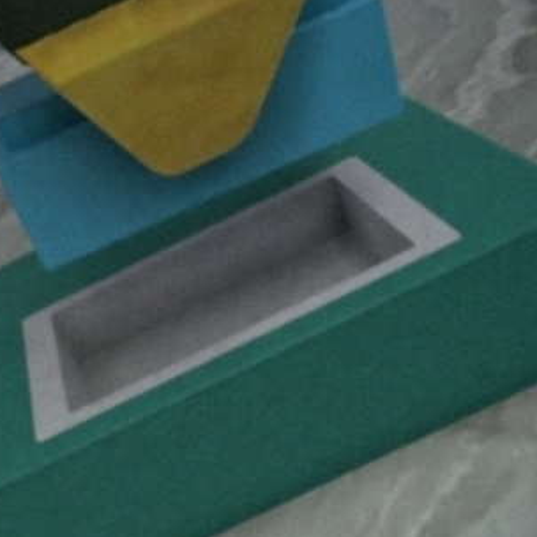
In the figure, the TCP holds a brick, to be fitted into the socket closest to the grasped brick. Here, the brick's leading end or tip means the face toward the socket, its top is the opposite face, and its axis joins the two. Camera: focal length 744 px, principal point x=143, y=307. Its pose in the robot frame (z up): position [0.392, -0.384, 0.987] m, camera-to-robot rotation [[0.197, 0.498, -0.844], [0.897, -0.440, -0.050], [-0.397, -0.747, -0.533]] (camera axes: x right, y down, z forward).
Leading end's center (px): x=200, y=165
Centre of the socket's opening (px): x=212, y=283
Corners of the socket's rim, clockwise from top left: x=50, y=314, x=333, y=174, x=416, y=245, x=68, y=414
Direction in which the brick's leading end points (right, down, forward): [0.36, 0.80, 0.48]
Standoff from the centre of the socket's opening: 22.1 mm
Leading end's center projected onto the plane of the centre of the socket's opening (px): x=240, y=261
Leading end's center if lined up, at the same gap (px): x=169, y=188
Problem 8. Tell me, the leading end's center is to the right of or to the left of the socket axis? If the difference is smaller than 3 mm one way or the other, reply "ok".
Right
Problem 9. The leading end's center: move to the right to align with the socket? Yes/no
No
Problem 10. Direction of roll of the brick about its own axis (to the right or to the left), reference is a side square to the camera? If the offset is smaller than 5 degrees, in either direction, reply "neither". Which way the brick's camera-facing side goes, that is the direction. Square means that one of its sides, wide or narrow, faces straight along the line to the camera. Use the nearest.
Right
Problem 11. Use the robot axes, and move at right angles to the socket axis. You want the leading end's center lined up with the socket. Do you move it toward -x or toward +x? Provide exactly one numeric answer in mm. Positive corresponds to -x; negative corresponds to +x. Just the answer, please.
-2.9
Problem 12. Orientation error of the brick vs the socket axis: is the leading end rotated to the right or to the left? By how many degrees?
Left, 3 degrees
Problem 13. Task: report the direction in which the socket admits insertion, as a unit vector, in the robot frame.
[0.00, 0.00, -1.00]
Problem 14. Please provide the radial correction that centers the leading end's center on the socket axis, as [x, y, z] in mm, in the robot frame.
[2.9, -7.0, 0.0]
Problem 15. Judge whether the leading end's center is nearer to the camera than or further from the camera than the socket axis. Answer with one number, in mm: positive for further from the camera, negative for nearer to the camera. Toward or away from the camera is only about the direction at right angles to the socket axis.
+3.5
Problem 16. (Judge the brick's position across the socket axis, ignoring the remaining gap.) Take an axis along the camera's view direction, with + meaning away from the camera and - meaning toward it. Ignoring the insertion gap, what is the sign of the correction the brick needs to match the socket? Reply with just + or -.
-
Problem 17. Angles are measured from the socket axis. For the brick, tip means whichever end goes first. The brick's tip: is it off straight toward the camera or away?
Toward, by 4°.
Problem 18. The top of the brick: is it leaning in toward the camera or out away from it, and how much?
Out away from the camera, 4 degrees
